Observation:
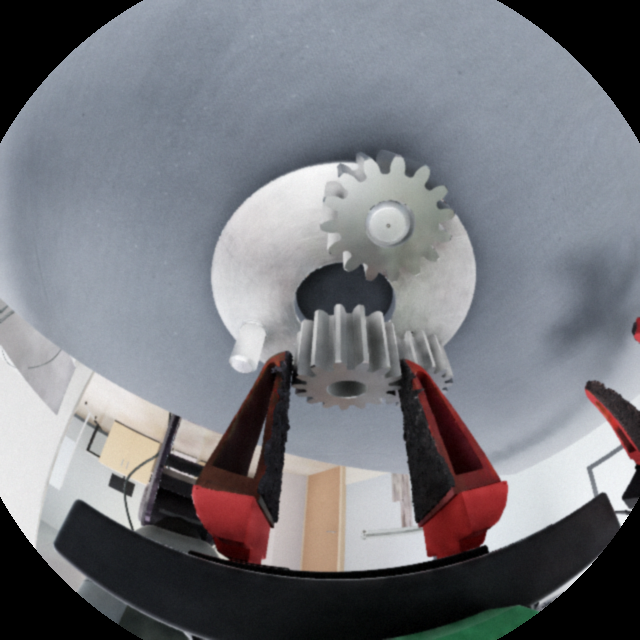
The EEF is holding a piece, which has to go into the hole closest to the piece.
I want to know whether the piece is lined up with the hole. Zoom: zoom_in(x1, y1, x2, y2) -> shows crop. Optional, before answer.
zoom_in(250, 210, 440, 400)
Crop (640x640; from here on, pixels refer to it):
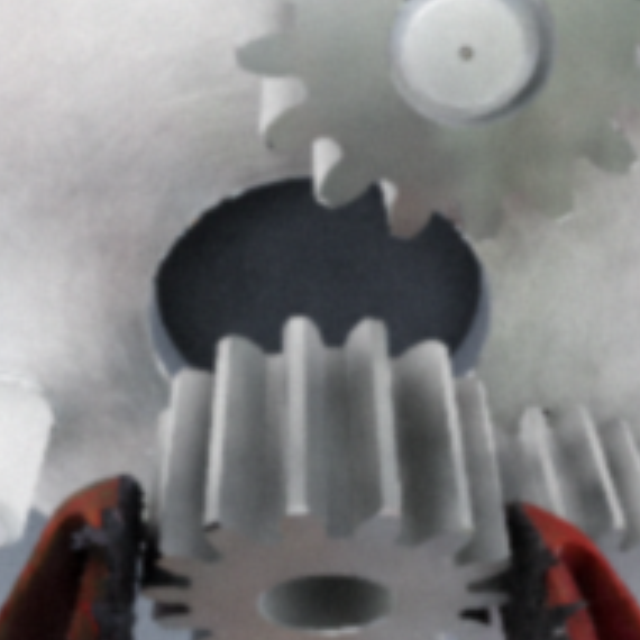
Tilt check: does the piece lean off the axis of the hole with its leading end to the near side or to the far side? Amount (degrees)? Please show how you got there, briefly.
If it were straight, the piece would be seen about 46° from end-on
It's seen about 53° from end-on
Its rear end leans 53 - 46 = 7° to the far side, so its leading end points to the near side
So: near side, 7°
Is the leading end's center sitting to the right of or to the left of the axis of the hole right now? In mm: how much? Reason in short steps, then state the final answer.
Leading end at [324, 430], hole at [320, 329]
Gap along the axis ≈ 20.6 mm
Pushed straight in, it lands at [320, 329]
Its miss has a component of 0.1 px right
Scale that way ≈ 6.77 px/mm
Offset = 0.1 / 6.77 = 0.0 mm
So: 0.0 mm
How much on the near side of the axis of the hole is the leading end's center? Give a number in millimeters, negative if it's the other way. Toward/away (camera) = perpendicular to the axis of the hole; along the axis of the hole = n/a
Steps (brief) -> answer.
Leading end at [324, 430], hole at [320, 329]
Gap along the axis ≈ 20.6 mm
Pushed straight in, it lands at [320, 329]
Its miss has a component of 0.1 px to the far side
Scale that way ≈ 5.27 px/mm
Offset = 0.1 / 5.27 = 0.0 mm
So: 0.0
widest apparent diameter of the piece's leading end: 327 px
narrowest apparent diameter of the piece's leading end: 200 px
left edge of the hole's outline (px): [150, 337]
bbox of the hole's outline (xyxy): [149, 179, 490, 447]
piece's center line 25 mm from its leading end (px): [327, 605]
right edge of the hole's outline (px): [490, 322]
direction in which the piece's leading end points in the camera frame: [0.05, -0.75, 0.66]
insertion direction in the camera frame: [0.05, -0.67, 0.74]
